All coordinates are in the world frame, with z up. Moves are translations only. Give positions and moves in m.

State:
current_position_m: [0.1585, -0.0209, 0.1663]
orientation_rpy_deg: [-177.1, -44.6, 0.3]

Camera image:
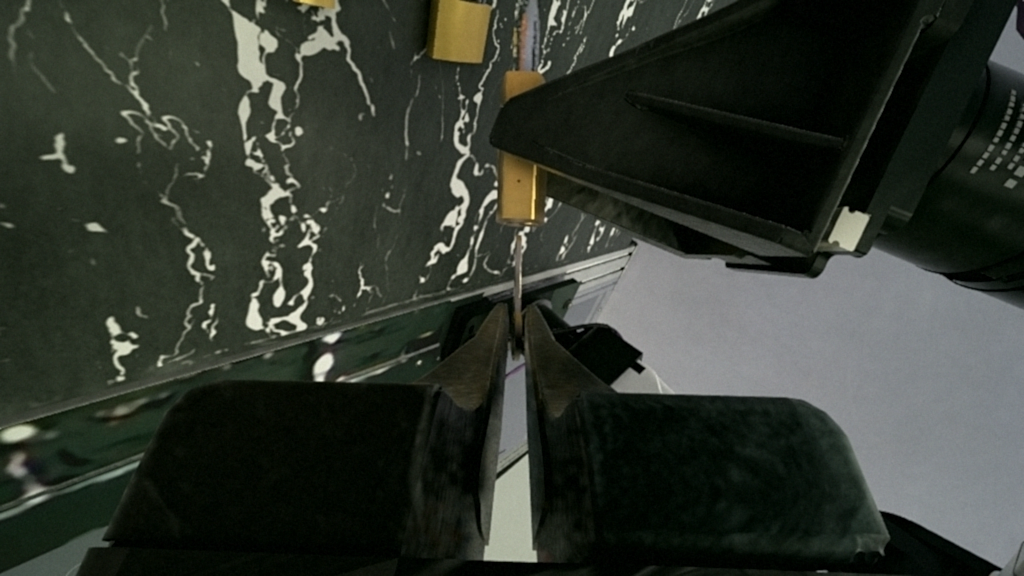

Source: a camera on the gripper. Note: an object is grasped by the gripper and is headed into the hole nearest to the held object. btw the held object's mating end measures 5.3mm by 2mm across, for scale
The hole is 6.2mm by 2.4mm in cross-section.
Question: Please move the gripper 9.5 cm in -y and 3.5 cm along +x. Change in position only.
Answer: [0.0350, -0.0950, 0.0000]
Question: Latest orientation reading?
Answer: [-177.1, -44.6, 0.3]
